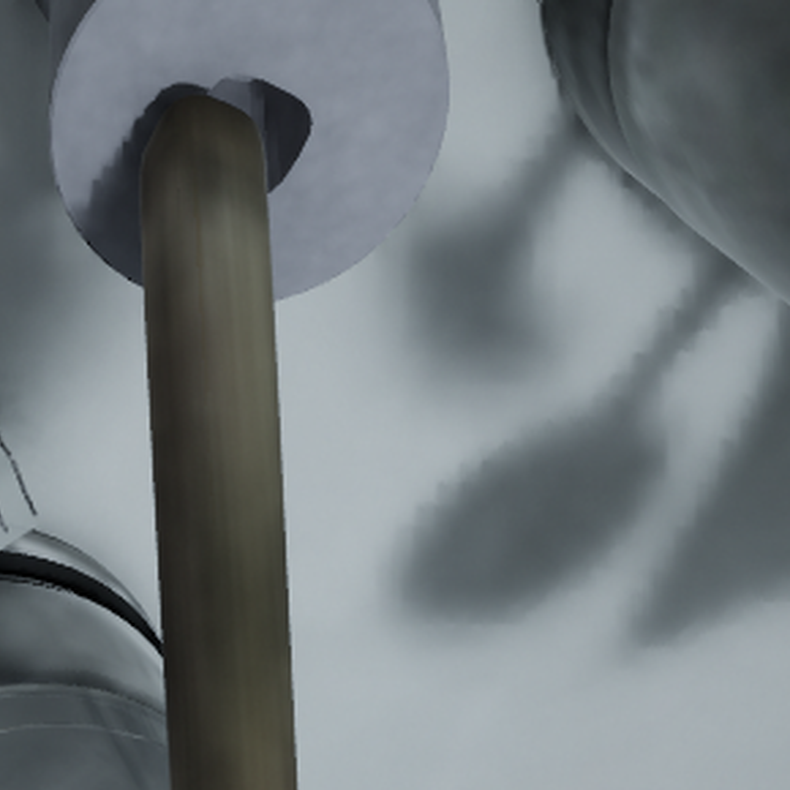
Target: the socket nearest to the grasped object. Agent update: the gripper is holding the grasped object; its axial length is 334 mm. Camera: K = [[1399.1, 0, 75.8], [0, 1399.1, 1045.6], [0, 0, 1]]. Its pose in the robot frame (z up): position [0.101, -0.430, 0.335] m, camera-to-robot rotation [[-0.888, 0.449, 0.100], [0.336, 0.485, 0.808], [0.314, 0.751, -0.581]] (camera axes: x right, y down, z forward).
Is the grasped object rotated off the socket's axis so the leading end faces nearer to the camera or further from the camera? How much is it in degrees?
1 deg nearer
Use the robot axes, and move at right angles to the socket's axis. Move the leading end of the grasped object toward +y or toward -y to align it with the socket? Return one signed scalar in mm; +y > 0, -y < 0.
+5
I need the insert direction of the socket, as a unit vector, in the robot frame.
[-0.38, -0.15, -0.91]
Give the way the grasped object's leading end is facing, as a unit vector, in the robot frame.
[-0.38, -0.17, -0.91]
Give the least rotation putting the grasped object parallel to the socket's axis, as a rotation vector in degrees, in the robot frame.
[1, 0, 0]
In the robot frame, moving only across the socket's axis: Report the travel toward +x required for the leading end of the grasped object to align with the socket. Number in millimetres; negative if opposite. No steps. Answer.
-7
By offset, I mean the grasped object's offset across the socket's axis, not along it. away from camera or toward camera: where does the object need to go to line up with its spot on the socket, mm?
away from camera, 4 mm
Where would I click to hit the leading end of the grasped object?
(200, 140)
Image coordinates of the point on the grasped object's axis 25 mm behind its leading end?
(205, 248)
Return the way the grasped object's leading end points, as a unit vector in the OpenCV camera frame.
[0.00, -0.94, 0.35]
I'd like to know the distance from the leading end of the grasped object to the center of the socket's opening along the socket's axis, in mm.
4
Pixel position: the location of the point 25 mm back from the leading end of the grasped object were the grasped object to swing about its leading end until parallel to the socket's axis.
(205, 245)
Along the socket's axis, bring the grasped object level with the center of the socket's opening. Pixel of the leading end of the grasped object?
(200, 125)
